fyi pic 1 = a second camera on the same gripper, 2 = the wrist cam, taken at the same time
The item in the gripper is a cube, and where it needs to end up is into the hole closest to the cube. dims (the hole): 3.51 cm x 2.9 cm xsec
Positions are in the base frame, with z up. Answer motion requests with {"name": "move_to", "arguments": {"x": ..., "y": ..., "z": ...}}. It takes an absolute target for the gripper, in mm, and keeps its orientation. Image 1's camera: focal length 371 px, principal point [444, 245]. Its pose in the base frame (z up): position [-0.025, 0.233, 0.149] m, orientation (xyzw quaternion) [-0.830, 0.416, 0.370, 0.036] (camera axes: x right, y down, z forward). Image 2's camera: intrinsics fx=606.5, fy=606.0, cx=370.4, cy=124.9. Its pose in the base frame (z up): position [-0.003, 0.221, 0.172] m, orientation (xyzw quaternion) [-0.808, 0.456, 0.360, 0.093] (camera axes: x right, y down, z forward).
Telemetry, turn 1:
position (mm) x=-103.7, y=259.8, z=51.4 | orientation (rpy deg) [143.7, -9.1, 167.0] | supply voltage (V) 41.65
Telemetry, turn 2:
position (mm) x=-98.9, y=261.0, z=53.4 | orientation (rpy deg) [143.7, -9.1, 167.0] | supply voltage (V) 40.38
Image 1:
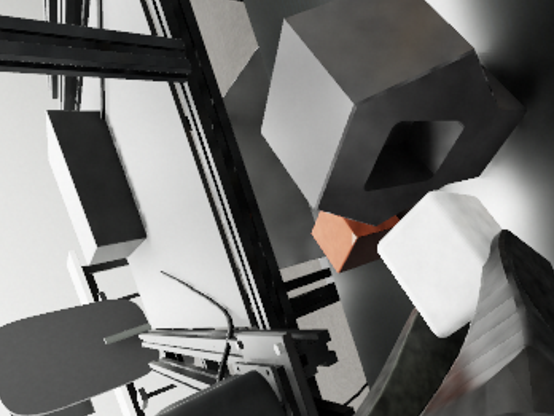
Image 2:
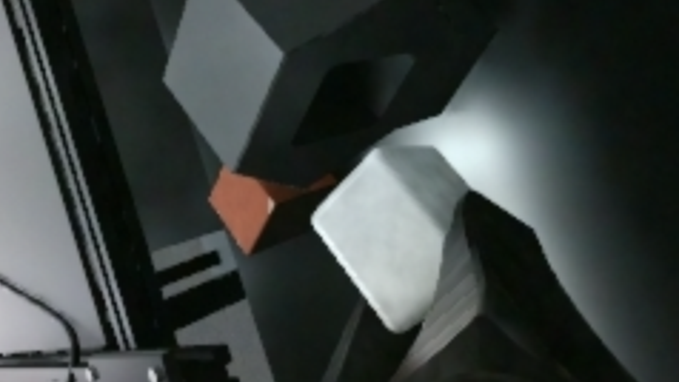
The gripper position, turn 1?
x=-103.7, y=259.8, z=51.4
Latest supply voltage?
40.38 V
